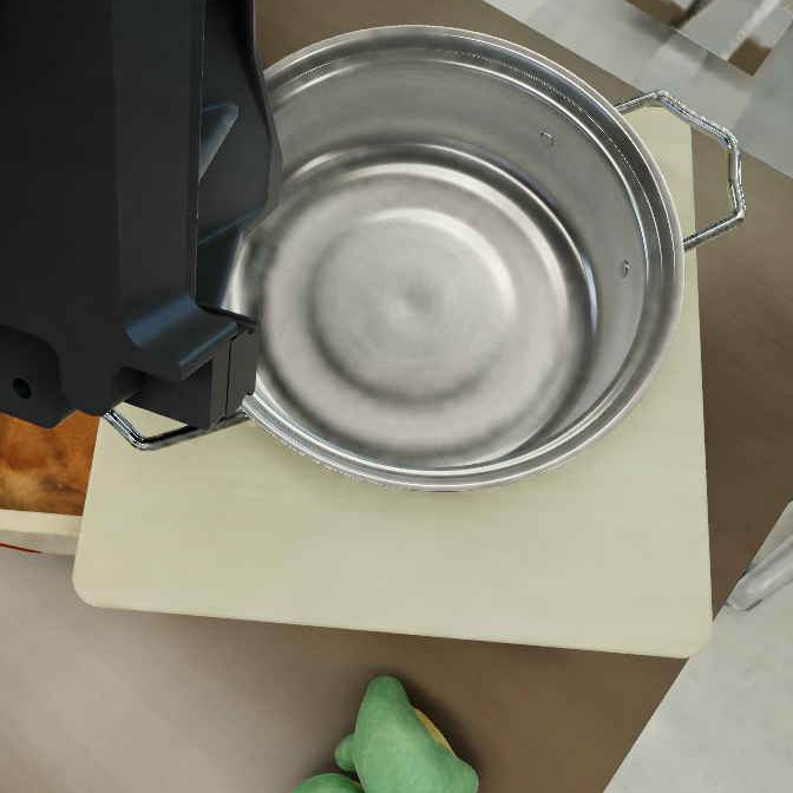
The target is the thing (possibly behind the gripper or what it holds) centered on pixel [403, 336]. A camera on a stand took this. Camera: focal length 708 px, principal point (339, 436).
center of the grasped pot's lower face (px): (409, 304)
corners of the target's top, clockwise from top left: (158, 82), (692, 106), (717, 662), (65, 604)
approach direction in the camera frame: [0.04, 0.25, 0.97]
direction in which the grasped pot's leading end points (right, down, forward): [-0.04, 0.25, 0.97]
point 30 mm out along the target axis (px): (409, 282)
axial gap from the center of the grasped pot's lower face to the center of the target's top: 17.7 mm
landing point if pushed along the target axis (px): (405, 334)
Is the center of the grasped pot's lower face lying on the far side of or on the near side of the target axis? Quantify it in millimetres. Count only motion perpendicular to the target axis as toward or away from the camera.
far side, 0.5 mm
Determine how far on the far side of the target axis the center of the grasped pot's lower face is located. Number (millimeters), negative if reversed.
0.5
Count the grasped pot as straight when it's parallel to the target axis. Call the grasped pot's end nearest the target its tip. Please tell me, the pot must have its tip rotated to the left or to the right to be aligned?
To the right.
